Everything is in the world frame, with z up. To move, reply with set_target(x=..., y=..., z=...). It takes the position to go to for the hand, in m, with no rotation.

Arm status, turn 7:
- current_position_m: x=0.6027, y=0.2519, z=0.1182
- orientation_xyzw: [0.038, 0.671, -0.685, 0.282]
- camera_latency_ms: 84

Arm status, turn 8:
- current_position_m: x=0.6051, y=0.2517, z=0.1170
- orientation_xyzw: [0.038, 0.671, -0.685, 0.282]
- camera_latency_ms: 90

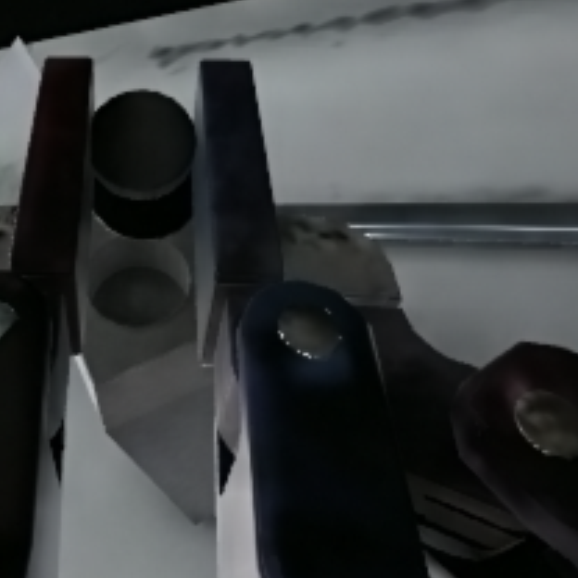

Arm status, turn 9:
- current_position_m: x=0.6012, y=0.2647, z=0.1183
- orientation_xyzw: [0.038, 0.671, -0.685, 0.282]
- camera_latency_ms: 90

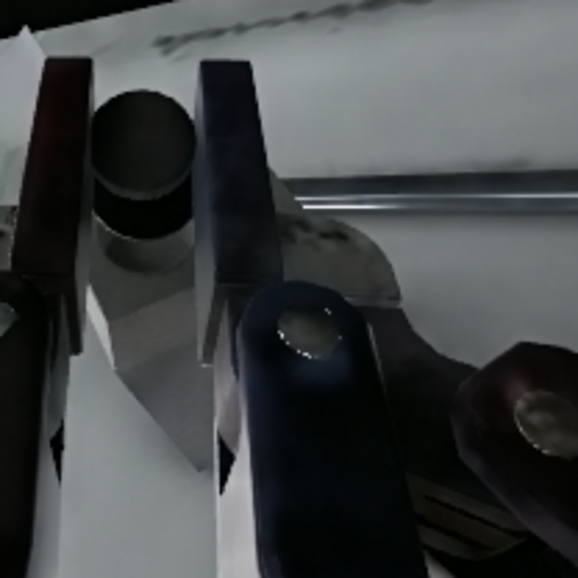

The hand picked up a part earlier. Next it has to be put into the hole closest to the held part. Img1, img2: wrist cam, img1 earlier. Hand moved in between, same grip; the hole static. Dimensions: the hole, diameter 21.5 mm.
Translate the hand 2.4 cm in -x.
set_target(x=0.5772, y=0.2647, z=0.1183)

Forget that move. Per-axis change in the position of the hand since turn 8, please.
x=-0.0039, y=0.0130, z=0.0013
